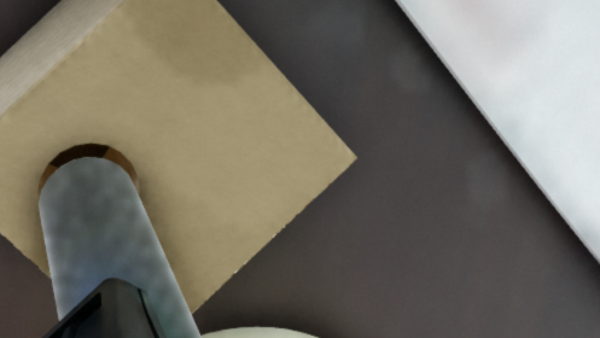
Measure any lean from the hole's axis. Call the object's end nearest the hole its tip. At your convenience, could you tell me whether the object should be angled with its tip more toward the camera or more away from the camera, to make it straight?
Away
